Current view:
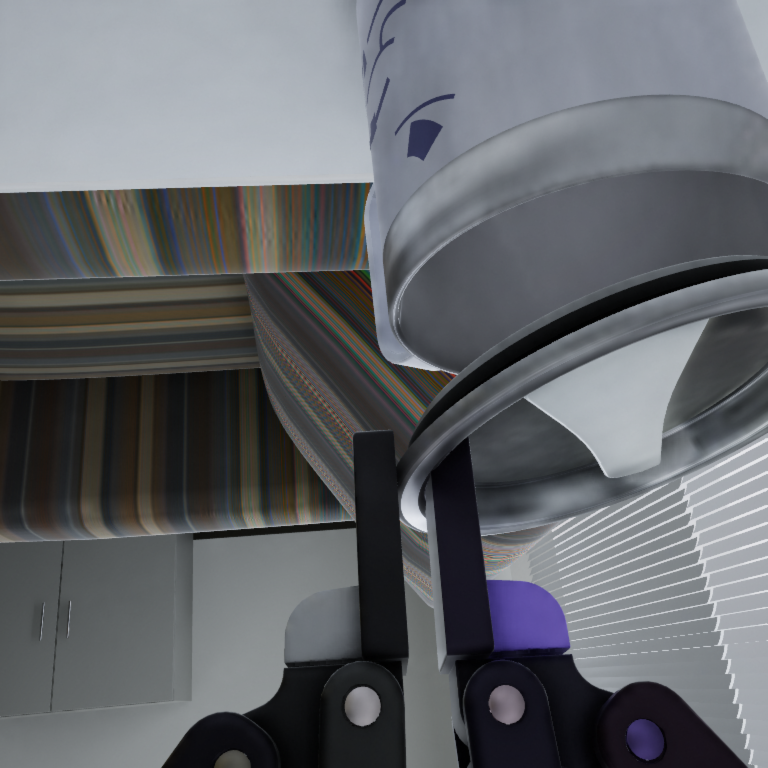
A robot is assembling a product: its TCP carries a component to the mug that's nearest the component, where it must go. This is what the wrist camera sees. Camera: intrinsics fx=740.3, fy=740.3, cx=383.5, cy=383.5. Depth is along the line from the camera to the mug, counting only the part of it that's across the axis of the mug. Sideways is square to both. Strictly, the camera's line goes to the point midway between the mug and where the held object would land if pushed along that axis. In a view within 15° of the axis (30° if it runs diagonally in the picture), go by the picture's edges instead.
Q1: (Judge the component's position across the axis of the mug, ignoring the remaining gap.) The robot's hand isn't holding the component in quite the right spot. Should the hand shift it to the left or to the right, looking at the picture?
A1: It should shift it to the right.
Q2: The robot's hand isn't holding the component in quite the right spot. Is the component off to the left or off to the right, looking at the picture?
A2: It's off to the left.
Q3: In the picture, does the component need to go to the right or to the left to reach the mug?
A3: It needs to go to the right.
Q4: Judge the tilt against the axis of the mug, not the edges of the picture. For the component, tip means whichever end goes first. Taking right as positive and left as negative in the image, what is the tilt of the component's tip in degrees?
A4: -12°
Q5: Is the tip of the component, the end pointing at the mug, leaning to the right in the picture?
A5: No
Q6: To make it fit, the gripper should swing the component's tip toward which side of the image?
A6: Right
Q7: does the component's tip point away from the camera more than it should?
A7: yes
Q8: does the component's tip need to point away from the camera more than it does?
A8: no
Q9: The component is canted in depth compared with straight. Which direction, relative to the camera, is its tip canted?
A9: Away from the camera
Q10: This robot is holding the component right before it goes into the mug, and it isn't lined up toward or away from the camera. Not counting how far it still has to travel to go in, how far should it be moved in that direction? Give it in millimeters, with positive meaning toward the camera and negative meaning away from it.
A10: -10.2 mm
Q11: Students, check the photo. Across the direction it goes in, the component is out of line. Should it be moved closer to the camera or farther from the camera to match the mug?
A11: Farther
